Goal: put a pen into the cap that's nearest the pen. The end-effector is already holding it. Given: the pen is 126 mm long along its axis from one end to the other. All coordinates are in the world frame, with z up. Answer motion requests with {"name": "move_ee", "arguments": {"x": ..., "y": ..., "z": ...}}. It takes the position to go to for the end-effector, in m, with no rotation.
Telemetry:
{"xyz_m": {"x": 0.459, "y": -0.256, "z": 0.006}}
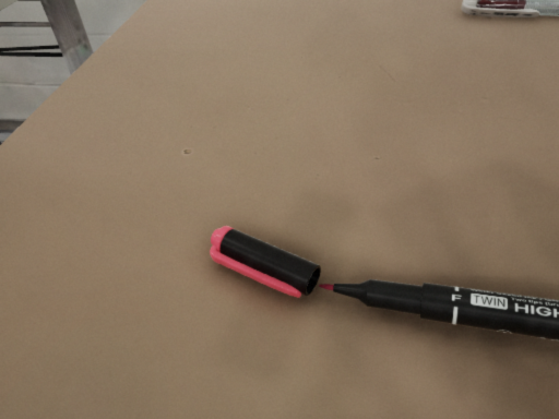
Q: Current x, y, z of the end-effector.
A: {"x": 0.459, "y": -0.256, "z": 0.006}
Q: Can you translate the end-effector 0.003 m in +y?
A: {"name": "move_ee", "arguments": {"x": 0.459, "y": -0.253, "z": 0.006}}
